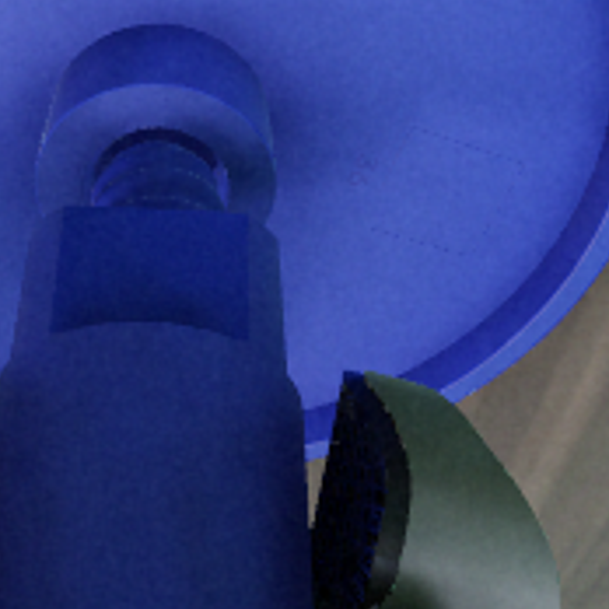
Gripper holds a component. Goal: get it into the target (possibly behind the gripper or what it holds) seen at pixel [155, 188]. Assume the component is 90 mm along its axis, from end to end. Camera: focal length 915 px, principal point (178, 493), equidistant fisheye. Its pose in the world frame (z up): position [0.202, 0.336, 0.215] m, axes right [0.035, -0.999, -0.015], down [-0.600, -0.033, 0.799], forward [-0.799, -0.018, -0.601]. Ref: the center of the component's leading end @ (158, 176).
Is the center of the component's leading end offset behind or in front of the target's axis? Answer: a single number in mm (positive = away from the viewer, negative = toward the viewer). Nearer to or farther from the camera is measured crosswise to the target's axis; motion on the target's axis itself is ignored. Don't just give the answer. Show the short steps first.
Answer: Leading end at (158, 176), target at (155, 188)
Gap along the axis ≈ 5.2 mm
Pushed straight in, it lands at (159, 160)
Its miss has a component of 27.9 px toward the viewer
Scale that way ≈ 4.67 px/mm
Offset = 27.9 / 4.67 = 6.0 mm
Answer: -6.0
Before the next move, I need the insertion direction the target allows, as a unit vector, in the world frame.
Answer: [0.00, 0.00, -1.00]
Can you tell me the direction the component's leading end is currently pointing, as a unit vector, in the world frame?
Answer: [0.16, 0.00, -0.99]
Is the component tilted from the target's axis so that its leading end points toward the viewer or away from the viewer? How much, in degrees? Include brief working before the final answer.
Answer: If it were straight, the component would be seen about 33° from end-on
It's seen about 42° from end-on
Its tail end leans 42 - 33 = 9° away from the viewer, so its leading end points toward the viewer
Answer: toward, 9°
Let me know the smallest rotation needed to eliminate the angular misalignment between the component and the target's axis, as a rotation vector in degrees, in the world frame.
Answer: [0, 9, 0]
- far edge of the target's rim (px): (152, 245)
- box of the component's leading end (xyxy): [106, 137, 210, 212]
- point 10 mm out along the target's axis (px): (153, 220)
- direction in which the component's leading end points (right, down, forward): [0.02, -0.88, 0.47]
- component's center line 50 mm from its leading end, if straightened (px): (146, 387)
